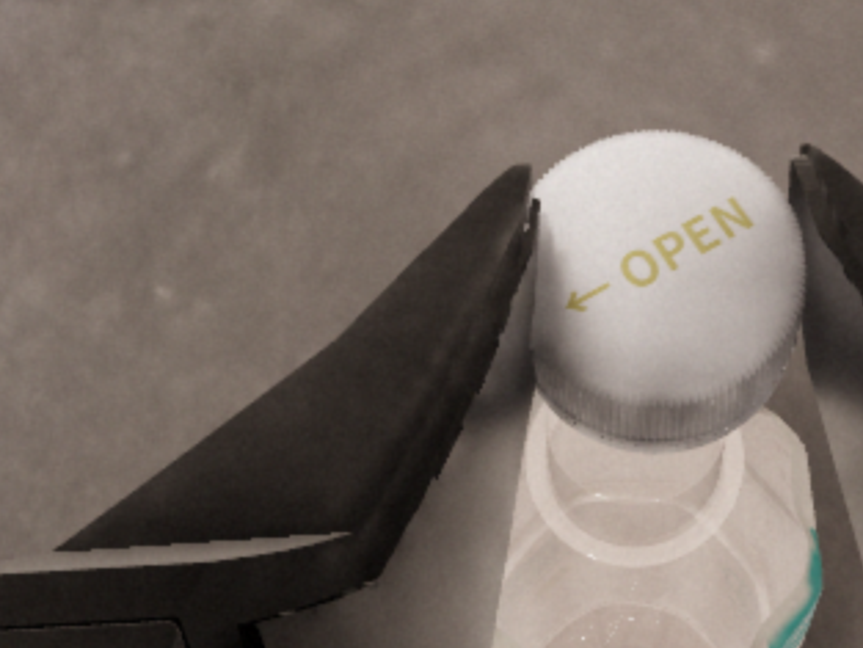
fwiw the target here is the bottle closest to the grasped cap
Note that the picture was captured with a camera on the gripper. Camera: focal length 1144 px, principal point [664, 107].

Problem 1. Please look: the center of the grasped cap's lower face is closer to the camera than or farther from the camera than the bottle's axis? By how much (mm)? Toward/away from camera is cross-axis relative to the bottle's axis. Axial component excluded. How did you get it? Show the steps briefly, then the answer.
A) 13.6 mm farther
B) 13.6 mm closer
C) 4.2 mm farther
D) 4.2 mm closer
Leading end at [655, 316], bottle at [636, 413]
Gap along the axis ≈ 33.8 mm
Pushed straight on, it lands at [650, 443]
Its miss has a component of 30.4 px closer to the camera
Scale that way ≈ 7.19 px/mm
Offset = 30.4 / 7.19 = 4.2 mm
Answer: D

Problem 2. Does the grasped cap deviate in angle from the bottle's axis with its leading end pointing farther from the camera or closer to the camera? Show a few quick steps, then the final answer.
If it were straight, the grasped cap would be seen about 29° from end-on
It's seen about 23° from end-on
Its rear end leans 29 - 23 = 6° closer to the camera, so its leading end points farther from the camera
Answer: farther

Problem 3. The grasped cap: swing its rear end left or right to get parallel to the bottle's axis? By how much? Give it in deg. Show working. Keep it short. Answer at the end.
Leading end at [655, 316]
10 mm back along its center line: [655, 277]
If it were straight, that would be at [657, 267]
The difference has a component of 1.3 px left
At about 9.89 px/mm, that's 1.3 / 9.89 = 0.1 mm
Its rear end leans asin(0.1 / 10) = 1° that way, so its leading end points right
Answer: 1° right

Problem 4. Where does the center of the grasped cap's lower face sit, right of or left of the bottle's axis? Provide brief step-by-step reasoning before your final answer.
Leading end at [655, 316], bottle at [636, 413]
Gap along the axis ≈ 33.8 mm
Pushed straight on, it lands at [650, 443]
Its miss has a component of 14.6 px right
Scale that way ≈ 7.57 px/mm
Offset = 14.6 / 7.57 = 1.9 mm
Answer: right
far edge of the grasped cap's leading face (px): [658, 194]
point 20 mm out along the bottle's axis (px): [637, 341]
